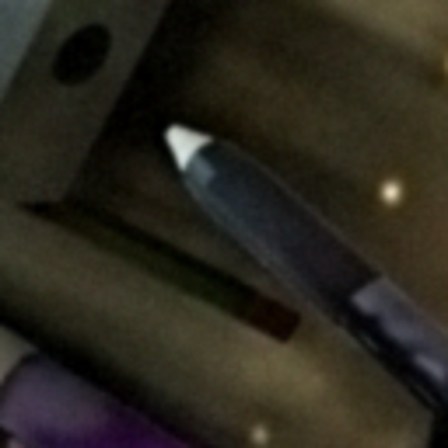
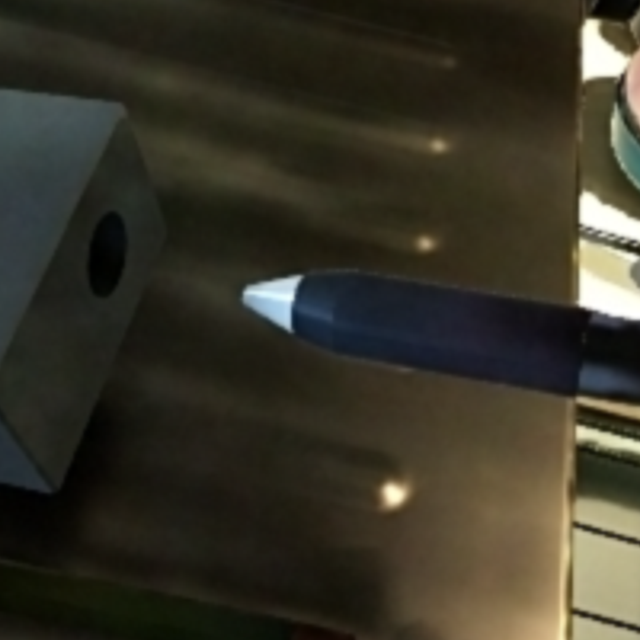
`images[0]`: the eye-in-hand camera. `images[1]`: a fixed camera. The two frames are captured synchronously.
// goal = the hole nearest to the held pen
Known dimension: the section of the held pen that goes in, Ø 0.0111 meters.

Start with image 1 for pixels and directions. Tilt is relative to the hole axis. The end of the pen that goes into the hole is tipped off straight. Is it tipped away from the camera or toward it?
away
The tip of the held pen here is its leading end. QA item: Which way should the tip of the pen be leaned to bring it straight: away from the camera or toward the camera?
The tip should be leaned 2° toward the camera.
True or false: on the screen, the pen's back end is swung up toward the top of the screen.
False
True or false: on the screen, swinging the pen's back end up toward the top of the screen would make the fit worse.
False
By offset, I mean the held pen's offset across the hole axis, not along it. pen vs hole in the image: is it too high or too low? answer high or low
low
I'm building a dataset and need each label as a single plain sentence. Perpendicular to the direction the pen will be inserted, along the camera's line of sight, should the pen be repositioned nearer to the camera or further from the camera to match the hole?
It should be repositioned nearer to the camera.
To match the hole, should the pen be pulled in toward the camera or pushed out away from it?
Pulled in
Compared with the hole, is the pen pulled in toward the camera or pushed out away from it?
Pushed out
